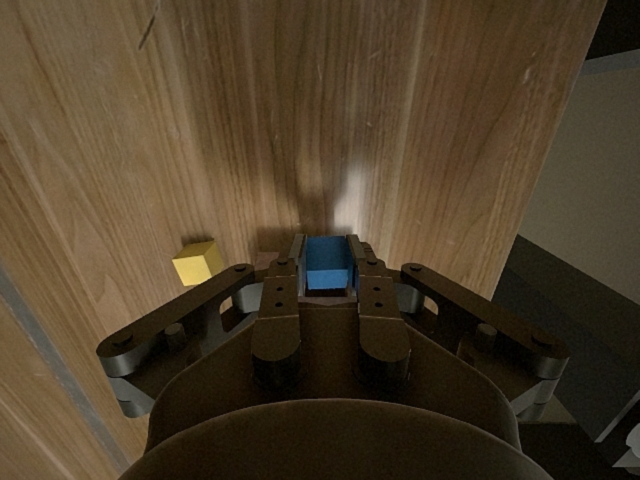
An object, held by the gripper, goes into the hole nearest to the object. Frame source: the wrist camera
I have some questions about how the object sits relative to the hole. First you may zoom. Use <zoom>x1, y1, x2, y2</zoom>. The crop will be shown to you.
<zoom>270, 220, 370, 320</zoom>
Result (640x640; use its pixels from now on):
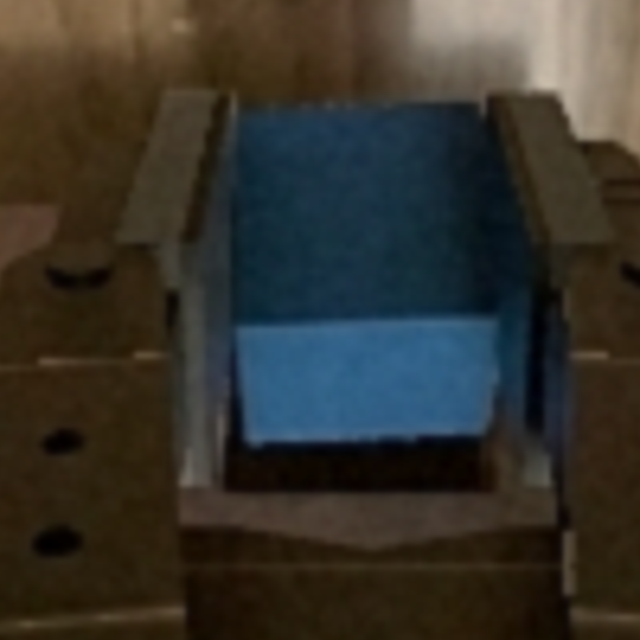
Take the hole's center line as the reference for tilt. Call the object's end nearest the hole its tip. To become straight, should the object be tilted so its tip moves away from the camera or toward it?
It should be tilted so its tip moves toward the camera.
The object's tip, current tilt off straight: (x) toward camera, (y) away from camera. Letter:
y
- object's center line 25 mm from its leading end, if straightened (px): (365, 189)
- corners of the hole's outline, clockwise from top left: (224, 261), (479, 261), (498, 493), (212, 493)
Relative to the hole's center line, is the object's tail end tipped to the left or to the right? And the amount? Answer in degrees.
0 deg
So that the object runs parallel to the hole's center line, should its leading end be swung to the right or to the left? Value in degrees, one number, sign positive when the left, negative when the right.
0
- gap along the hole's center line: 3.0 mm
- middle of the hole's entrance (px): (353, 371)
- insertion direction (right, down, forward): [0.00, 0.65, 0.76]
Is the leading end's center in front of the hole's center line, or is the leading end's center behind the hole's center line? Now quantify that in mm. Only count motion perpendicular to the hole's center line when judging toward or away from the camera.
behind, 3.1 mm
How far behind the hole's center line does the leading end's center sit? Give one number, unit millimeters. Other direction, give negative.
3.1
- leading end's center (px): (360, 332)
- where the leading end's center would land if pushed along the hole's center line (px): (360, 347)
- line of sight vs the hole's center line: 32 deg
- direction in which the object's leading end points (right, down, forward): [0.01, 0.58, 0.82]
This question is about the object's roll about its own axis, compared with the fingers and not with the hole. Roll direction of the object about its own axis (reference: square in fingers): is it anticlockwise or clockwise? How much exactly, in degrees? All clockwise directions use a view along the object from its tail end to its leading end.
anticlockwise, 3 deg
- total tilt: 5 deg
